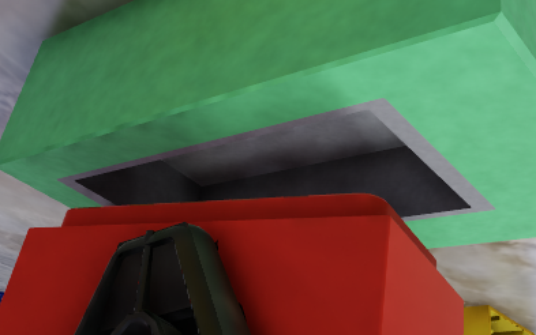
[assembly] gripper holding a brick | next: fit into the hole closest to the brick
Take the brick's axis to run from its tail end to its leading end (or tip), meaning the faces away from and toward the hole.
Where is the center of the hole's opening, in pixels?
(257, 193)
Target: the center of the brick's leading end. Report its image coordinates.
(241, 234)
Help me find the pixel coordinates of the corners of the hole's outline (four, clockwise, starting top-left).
(73, 180), (368, 109), (472, 207), (187, 246)
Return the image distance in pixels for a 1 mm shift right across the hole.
5.6
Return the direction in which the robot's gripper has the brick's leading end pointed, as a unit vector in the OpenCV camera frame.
[0.18, -0.81, 0.56]
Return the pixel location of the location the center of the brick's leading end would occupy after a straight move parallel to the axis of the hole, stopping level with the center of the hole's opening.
(251, 181)
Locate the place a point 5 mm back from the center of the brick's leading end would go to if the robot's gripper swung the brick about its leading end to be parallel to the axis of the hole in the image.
(235, 264)
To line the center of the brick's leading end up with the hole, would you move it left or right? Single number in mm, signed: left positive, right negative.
-1.5
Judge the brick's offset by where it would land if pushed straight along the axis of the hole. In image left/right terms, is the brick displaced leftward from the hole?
Yes
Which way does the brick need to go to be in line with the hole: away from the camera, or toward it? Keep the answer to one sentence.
It needs to go away from the camera.
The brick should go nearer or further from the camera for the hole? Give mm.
Further, 4.2 mm.
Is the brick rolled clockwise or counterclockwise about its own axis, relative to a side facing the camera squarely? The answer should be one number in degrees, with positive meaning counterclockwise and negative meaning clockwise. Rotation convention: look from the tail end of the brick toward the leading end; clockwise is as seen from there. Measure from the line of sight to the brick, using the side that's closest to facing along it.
+34.4
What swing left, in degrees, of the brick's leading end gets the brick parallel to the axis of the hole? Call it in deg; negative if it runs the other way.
+0.8
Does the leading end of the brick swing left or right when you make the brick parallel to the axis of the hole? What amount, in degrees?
left, 0.8 deg
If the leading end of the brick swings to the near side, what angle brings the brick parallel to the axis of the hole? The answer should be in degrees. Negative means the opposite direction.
-1.3
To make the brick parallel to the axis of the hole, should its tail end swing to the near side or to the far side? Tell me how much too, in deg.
near side, 1.3 deg
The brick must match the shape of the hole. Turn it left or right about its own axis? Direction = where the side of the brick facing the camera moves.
left
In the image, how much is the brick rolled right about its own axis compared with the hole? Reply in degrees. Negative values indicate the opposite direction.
+9.0
